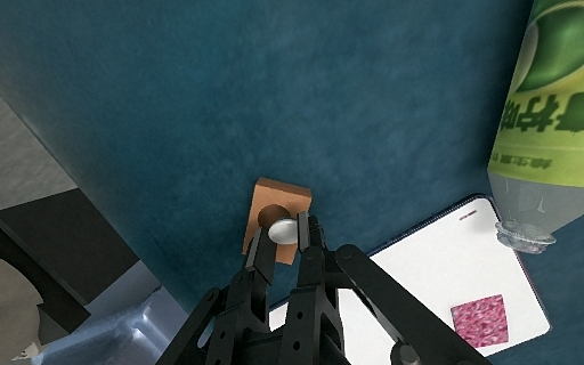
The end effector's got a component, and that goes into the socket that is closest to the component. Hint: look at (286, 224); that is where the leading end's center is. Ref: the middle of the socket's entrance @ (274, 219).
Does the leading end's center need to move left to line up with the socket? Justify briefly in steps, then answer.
Leading end at (286, 224), socket at (274, 219)
Gap along the axis ≈ 15.0 mm
Pushed straight in, it lands at (287, 215)
Its miss has a component of 12.1 px right
Scale that way ≈ 1.14 px/mm
Offset = 12.1 / 1.14 = 10.6 mm
Answer: Yes

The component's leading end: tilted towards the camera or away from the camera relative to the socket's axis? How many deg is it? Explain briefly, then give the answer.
Leading end at (286, 224)
10 mm back along its center line: (287, 235)
If it were straight, that would be at (285, 231)
The difference has a component of 4.3 px away from the camera
At about 1.16 px/mm, that's 4.3 / 1.16 = 3.7 mm
Its rear end leans asin(3.7 / 10) = 22° that way, so its leading end points towards the camera
Answer: 22° towards

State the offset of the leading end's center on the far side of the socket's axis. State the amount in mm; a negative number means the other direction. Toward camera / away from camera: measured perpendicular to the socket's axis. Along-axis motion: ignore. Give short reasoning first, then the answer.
Leading end at (286, 224), socket at (274, 219)
Gap along the axis ≈ 15.0 mm
Pushed straight in, it lands at (287, 215)
Its miss has a component of 6.0 px towards the camera
Scale that way ≈ 1.02 px/mm
Offset = 6.0 / 1.02 = 5.9 mm
Answer: -5.9
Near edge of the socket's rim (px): (276, 204)
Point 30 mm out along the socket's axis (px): (270, 240)
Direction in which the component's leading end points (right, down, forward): [-0.08, -0.64, 0.76]
